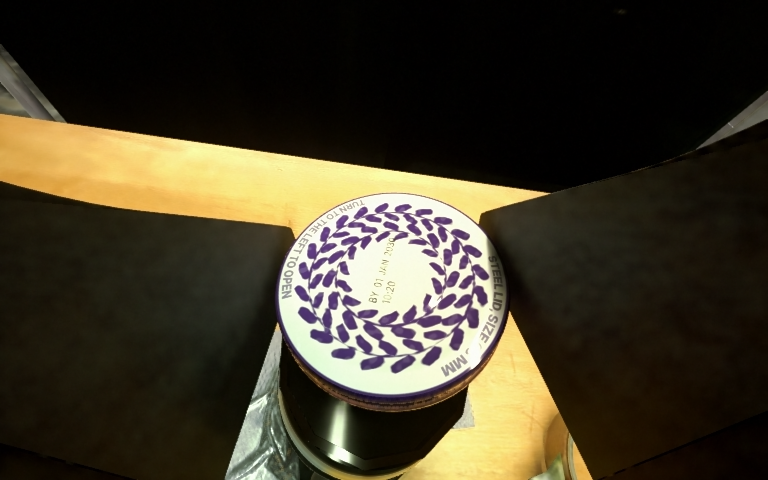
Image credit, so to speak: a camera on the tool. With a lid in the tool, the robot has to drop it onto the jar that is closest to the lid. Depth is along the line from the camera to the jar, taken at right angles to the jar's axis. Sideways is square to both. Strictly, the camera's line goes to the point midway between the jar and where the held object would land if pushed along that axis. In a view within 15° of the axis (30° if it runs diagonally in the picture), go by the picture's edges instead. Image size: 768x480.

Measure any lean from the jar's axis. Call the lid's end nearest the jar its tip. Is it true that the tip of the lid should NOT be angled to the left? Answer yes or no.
no
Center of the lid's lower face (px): (391, 286)
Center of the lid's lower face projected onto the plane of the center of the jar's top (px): (385, 301)
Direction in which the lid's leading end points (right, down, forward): [0.06, 0.61, 0.79]
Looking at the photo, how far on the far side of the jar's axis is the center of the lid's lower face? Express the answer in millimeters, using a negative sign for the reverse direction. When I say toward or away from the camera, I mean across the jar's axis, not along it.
+14.5
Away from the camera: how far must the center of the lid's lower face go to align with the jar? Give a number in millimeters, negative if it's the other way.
-14.5
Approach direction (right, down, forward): [-0.14, 0.56, 0.82]
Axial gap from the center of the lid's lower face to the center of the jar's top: 12.4 mm
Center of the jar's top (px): (379, 346)
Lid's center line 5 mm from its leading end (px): (390, 278)
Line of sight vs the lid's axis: 29 degrees
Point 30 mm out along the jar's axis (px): (396, 312)
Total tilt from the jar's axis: 12 degrees
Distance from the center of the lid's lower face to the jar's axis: 15.1 mm
